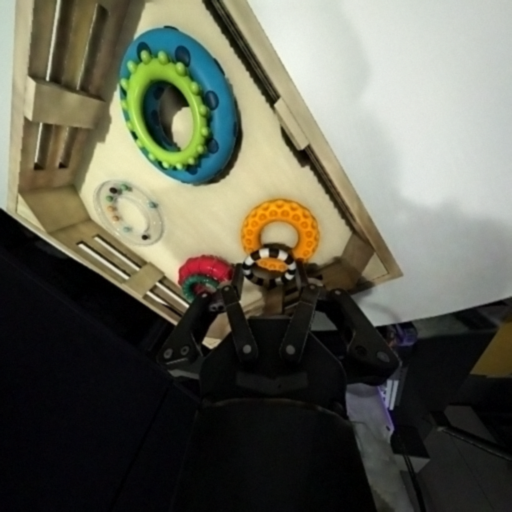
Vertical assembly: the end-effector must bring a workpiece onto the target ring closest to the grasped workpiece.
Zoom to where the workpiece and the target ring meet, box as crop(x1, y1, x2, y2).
crop(190, 200, 350, 360)
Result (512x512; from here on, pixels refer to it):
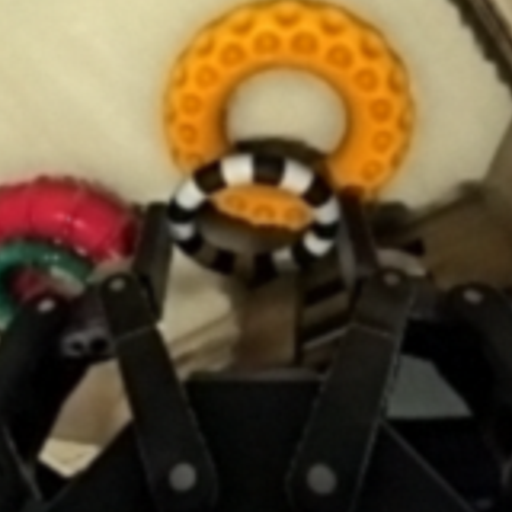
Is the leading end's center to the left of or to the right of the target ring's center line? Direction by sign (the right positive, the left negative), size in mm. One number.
-7.0
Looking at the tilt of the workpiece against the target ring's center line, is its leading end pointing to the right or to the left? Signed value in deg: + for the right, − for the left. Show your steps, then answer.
Leading end at [252, 211]
10 mm back along its center line: [252, 233]
If it were straight, that would be at [249, 228]
The difference has a component of 3.6 px to the right
At about 2.91 px/mm, that's 3.6 / 2.91 = 1.2 mm
Its tail end leans asin(1.2 / 10) = 7° that way, so its leading end points to the left
So: -7
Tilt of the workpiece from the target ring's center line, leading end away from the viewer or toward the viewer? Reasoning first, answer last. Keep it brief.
Leading end at [252, 211]
10 mm back along its center line: [252, 233]
If it were straight, that would be at [249, 228]
The difference has a component of 4.3 px away from the viewer
At about 2.28 px/mm, that's 4.3 / 2.28 = 1.9 mm
Its tail end leans asin(1.9 / 10) = 11° that way, so its leading end points toward the viewer
So: toward
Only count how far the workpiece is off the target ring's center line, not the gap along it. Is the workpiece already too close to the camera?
No
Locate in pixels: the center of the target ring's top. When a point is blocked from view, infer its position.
[282, 139]
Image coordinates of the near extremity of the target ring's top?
[298, 26]
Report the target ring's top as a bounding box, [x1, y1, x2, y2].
[172, 27, 400, 228]
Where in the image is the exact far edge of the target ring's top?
[269, 227]
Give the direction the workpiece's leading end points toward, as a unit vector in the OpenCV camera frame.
[0.04, -0.70, 0.72]
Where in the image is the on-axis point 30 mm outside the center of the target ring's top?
[277, 187]
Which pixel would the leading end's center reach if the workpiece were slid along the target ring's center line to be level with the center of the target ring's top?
[254, 198]
